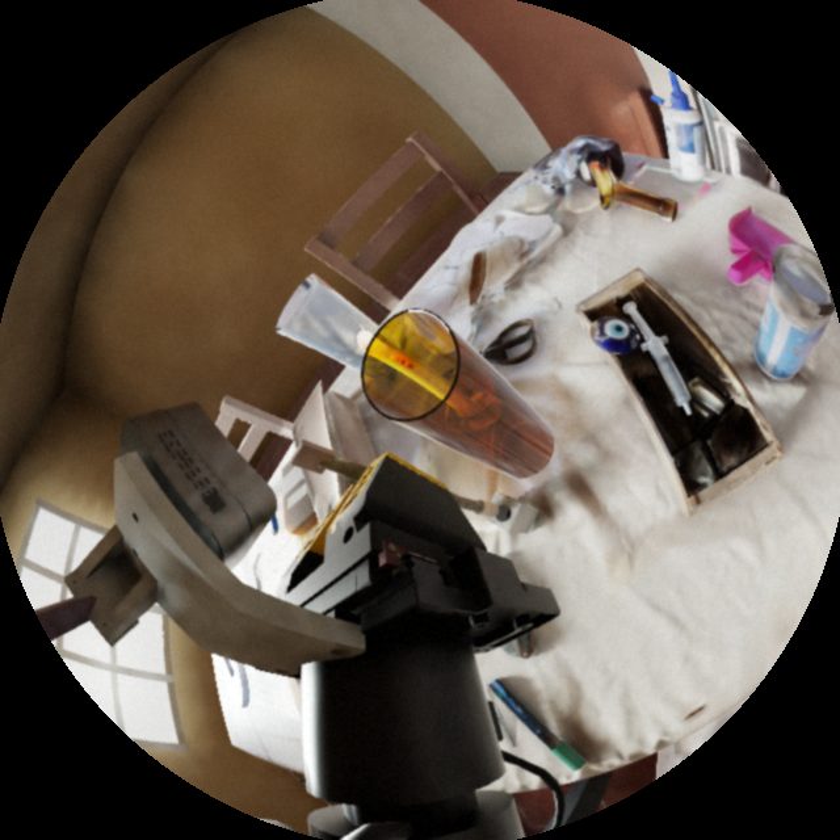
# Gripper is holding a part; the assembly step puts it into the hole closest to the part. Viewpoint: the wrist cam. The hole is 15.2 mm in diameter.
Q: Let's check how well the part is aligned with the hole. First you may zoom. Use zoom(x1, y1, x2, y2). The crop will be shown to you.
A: zoom(420, 460, 560, 600)
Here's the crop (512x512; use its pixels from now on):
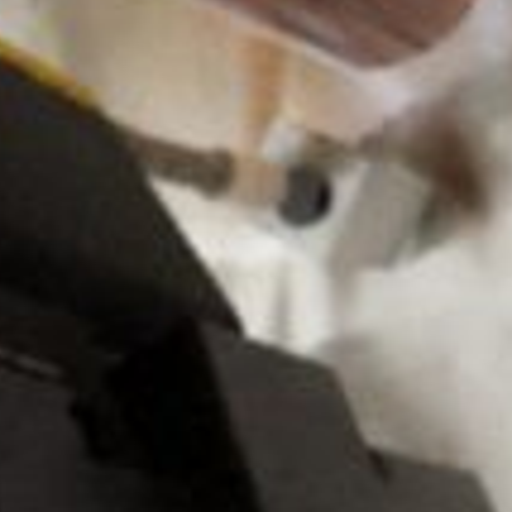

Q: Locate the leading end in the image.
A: (271, 187)

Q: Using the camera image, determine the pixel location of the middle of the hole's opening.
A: (302, 196)

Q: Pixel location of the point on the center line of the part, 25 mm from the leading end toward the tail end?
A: (215, 174)

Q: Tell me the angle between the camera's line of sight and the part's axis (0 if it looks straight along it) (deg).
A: 30

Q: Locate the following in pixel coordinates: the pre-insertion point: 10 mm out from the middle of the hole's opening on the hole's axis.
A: (283, 191)

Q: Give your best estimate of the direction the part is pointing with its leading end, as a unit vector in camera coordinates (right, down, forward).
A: [0.68, 0.36, 0.64]

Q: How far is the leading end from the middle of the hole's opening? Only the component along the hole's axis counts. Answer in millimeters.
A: Hard to tell at this size: probably 0 to 6 mm. A closer look would settle it.

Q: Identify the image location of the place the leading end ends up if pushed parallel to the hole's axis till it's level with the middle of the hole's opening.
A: (272, 187)

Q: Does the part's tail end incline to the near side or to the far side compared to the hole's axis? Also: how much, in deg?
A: 2 degrees to the far side

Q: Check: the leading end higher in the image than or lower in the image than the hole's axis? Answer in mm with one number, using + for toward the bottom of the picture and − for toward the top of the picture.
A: -0.3

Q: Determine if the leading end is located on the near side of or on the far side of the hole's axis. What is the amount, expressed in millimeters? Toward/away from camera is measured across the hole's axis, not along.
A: 8.5 mm to the far side

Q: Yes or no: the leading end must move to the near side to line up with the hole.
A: yes
